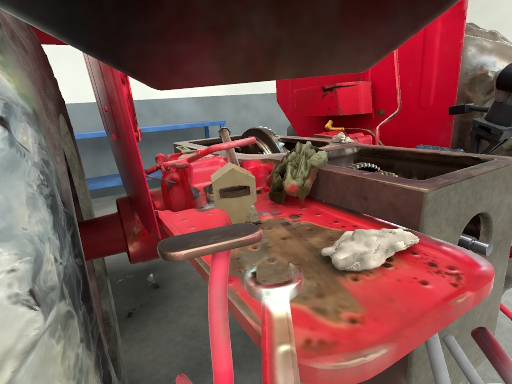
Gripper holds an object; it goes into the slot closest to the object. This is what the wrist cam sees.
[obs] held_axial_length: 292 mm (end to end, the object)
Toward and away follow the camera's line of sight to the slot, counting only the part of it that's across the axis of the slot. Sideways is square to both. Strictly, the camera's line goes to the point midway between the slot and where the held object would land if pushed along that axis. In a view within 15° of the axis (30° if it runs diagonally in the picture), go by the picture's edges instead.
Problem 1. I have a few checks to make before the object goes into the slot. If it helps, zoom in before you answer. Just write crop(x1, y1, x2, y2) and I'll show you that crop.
crop(180, 74, 490, 384)
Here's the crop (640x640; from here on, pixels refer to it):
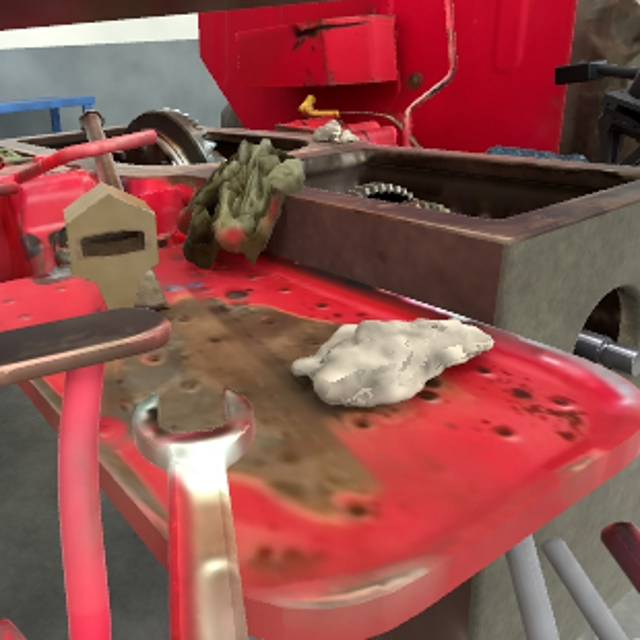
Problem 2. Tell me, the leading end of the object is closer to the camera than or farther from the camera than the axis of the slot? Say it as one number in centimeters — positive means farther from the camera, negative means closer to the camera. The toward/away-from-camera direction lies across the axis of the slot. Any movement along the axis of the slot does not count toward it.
-0.32
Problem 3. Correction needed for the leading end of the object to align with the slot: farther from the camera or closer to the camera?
Farther
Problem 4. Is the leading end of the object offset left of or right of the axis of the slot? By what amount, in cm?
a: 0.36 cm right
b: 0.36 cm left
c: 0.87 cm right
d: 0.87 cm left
a
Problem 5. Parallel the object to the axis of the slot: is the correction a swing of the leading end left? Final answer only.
Yes
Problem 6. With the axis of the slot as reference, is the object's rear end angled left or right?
Left
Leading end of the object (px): (191, 397)
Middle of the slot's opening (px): (113, 243)
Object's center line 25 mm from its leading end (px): (195, 447)
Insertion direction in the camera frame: [-0.18, -0.26, 0.95]
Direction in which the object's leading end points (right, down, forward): [0.02, -0.30, 0.95]
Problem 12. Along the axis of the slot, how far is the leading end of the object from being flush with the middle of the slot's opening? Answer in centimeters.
Can't tell exactly at this size: roughly 18.10 to 22.00 cm. A closer look would settle it.
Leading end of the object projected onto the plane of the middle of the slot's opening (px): (116, 237)
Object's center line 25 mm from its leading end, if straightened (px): (212, 443)
